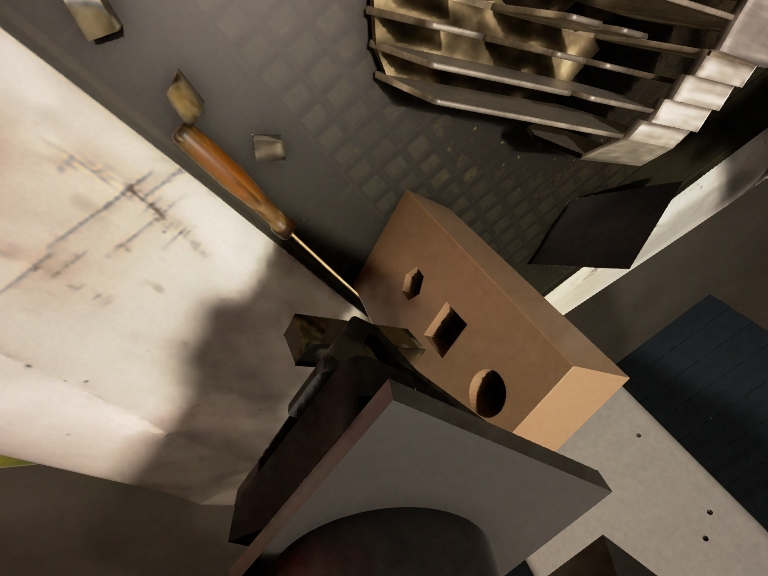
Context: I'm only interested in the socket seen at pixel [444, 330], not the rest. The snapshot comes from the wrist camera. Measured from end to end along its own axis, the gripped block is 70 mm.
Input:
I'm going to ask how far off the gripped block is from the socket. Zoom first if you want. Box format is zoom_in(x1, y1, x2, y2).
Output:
zoom_in(250, 190, 550, 490)
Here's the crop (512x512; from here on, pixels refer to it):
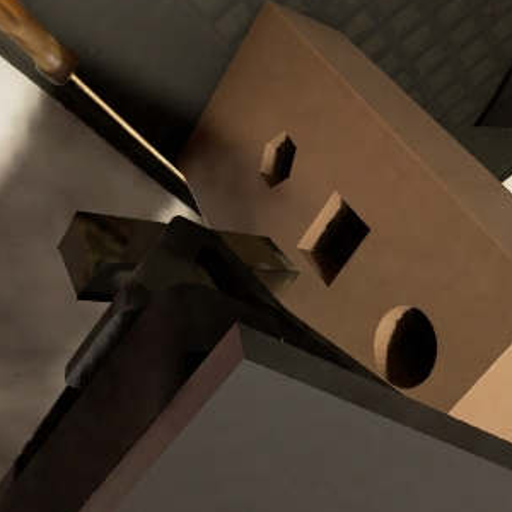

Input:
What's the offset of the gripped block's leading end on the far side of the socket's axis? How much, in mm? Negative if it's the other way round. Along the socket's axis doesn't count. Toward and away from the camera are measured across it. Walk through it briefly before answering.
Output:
Leading end at x=269, y=276, socket at x=331, y=239
Gap along the axis ≈ 10.9 mm
Pushed straight in, it lands at x=296, y=281
Its miss has a component of 26.3 px away from the camera
Scale that way ≈ 2.13 px/mm
Offset = 26.3 / 2.13 = 12.3 mm
Answer: +12.3

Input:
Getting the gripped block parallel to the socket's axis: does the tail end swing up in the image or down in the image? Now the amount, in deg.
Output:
up, 2 deg

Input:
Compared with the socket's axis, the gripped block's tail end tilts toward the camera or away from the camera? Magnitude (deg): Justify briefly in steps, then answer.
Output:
Leading end at x=269, y=276
50 mm back along its center line: x=139, y=263
If it were straight, that would be at x=122, y=250
The difference has a component of 16.4 px toward the camera
At about 1.68 px/mm, that's 16.4 / 1.68 = 9.8 mm
Its tail end leans asin(9.8 / 50) = 11° that way, so its leading end points away from the camera
Answer: toward, 11 deg

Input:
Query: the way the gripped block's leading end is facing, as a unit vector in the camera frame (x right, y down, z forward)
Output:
[0.70, 0.18, 0.69]
